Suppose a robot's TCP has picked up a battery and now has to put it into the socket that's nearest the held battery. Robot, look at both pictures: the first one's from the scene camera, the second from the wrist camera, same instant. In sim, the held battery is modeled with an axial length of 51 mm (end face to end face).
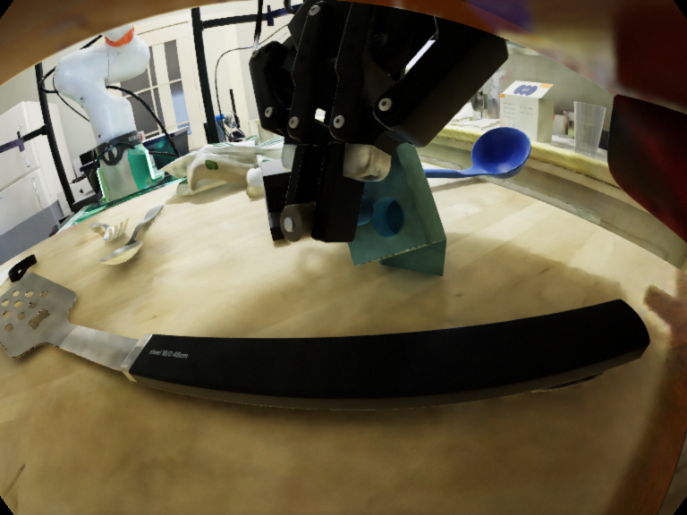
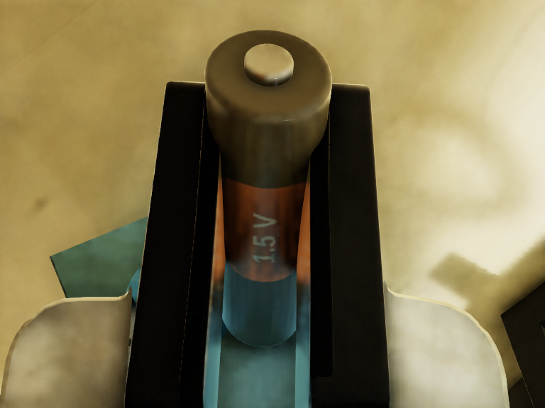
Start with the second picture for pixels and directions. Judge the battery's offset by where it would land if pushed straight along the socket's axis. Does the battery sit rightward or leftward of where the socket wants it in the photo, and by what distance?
Rightward, 13.1 mm
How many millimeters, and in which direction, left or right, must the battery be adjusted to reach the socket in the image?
13.1 mm, left
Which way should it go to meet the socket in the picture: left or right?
Left
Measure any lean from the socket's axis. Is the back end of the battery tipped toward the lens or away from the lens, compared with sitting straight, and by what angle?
Away from the lens, 4°
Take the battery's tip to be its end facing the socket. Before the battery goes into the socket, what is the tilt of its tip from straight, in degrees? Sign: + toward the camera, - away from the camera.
+4°
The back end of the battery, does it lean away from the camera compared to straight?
Yes
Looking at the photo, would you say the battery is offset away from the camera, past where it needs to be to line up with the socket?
No
